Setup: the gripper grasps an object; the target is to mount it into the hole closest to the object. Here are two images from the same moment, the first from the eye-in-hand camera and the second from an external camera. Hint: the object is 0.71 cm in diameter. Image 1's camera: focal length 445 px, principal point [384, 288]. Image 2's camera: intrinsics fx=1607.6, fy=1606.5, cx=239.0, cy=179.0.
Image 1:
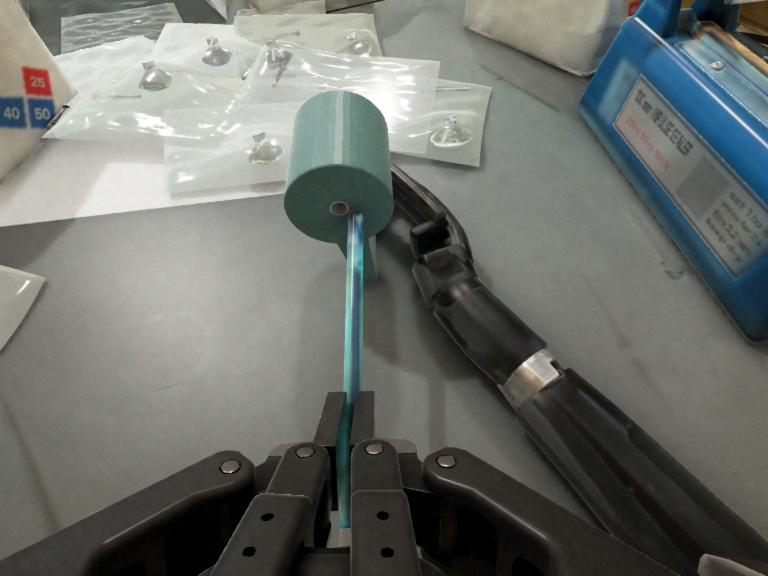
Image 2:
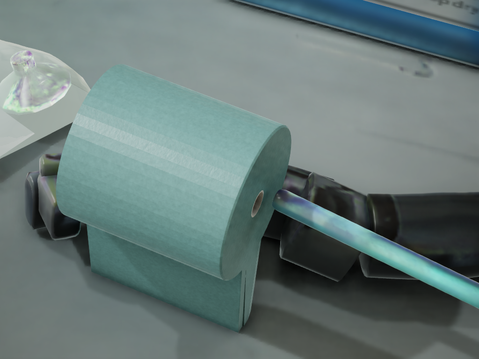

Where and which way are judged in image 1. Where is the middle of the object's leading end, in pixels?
[355, 214]
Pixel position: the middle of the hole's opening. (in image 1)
[339, 208]
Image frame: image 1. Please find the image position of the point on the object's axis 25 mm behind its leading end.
[355, 257]
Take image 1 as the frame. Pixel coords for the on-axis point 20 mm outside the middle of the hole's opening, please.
[338, 240]
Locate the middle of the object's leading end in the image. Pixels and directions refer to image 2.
[275, 197]
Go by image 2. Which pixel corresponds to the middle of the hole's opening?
[257, 203]
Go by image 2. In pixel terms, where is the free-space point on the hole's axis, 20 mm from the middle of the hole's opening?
[315, 226]
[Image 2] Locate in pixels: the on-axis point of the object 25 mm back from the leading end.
[345, 231]
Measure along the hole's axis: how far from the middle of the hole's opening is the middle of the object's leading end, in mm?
3.1 mm
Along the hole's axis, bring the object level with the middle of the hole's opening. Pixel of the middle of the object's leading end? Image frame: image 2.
[266, 194]
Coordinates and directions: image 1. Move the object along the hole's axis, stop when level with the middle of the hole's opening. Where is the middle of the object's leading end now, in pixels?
[355, 210]
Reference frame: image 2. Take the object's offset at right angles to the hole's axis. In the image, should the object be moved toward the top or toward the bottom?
Bottom
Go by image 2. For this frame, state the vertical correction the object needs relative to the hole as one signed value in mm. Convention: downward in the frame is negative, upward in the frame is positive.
-3.9 mm
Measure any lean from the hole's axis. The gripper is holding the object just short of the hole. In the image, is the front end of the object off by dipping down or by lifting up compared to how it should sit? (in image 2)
up
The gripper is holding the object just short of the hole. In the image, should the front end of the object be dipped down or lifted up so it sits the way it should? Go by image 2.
down
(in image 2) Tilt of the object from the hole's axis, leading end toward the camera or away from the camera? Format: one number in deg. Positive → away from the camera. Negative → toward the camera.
-2
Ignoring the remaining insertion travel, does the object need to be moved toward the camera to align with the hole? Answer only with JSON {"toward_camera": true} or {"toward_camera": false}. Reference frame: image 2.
{"toward_camera": true}
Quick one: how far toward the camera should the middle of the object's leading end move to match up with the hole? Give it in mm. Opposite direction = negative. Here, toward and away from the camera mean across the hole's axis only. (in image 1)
0.8
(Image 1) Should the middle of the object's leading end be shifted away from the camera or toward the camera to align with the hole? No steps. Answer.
Toward
